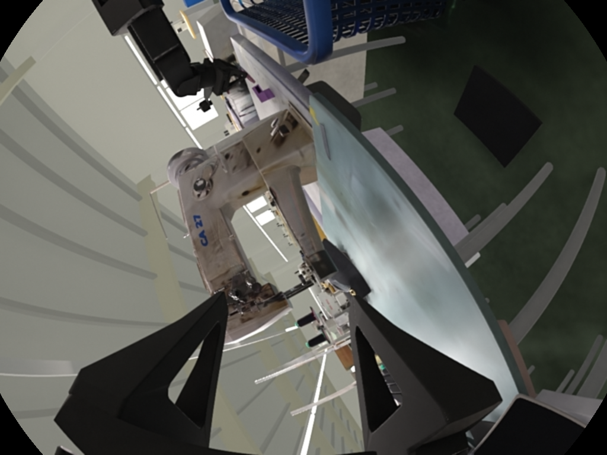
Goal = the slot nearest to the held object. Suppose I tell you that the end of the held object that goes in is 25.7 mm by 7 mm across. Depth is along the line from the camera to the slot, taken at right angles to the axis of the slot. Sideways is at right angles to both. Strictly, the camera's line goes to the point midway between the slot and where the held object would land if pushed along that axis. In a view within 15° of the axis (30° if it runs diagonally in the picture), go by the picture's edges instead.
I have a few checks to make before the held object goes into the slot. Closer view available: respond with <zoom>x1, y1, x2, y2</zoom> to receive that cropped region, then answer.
<zoom>200, 40, 300, 140</zoom>
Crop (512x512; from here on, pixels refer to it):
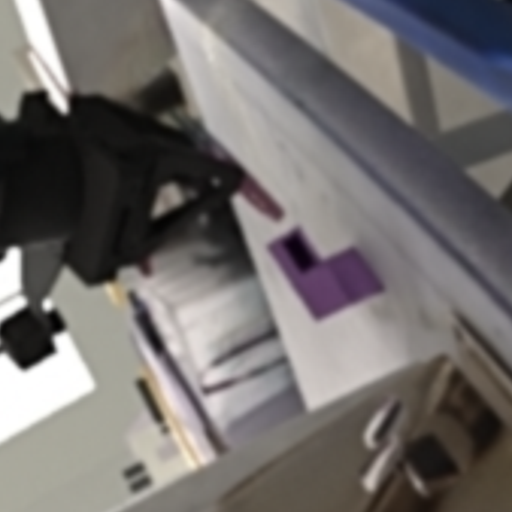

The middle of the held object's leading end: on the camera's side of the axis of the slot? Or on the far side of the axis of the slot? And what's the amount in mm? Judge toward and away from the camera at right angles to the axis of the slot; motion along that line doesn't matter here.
Unclear from this view: probably between 4 mm to the camera's side and 8 mm to the far side. I'd look again from closer, or from another side.

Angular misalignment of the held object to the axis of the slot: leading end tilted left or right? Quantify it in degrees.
Right, 7.3°

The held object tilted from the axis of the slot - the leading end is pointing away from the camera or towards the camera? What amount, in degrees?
Away, 2.4°

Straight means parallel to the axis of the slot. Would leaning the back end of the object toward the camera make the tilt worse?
Yes

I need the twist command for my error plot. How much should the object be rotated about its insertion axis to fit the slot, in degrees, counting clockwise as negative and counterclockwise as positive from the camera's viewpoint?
-17.7°

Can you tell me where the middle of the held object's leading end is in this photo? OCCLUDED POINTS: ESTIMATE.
(274, 214)

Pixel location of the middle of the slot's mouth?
(299, 252)

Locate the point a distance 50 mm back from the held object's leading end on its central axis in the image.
(229, 168)

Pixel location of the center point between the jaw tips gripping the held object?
(226, 168)

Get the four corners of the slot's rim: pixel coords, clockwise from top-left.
(283, 243), (297, 234), (316, 262), (301, 271)

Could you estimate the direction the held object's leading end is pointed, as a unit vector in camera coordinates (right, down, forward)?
[0.30, 0.00, 0.95]

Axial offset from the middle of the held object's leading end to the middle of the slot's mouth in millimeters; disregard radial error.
Can't tell exactly from this far: about 19 to 94 mm. A closer look would settle it.

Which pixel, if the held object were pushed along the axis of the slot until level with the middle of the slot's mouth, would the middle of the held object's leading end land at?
(297, 250)
